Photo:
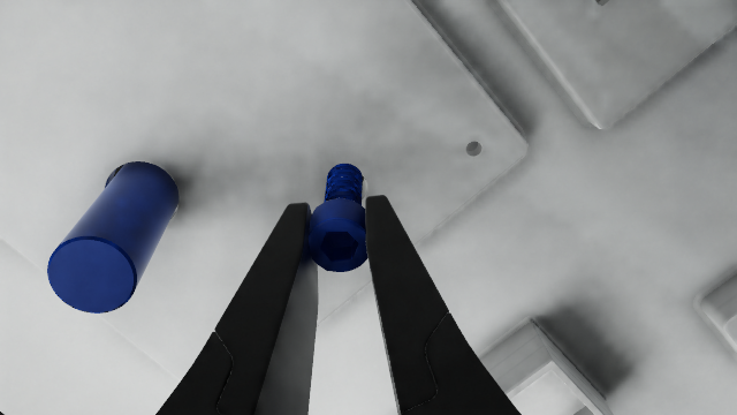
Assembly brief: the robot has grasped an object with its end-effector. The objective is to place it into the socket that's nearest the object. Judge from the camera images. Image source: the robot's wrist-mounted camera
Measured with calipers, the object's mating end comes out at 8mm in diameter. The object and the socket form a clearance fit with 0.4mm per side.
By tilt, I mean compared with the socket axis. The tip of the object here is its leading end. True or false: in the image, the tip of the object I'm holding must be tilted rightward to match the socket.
False
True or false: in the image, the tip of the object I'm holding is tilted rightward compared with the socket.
True
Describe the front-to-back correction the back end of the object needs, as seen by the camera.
Leaning toward the camera
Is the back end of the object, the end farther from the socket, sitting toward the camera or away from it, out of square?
Away from it
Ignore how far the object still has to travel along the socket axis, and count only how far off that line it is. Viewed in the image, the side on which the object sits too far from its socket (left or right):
Left
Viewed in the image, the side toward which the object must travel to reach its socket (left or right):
Right
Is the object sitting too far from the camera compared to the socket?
No
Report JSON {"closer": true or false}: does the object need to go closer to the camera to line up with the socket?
{"closer": false}
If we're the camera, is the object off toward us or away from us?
toward us
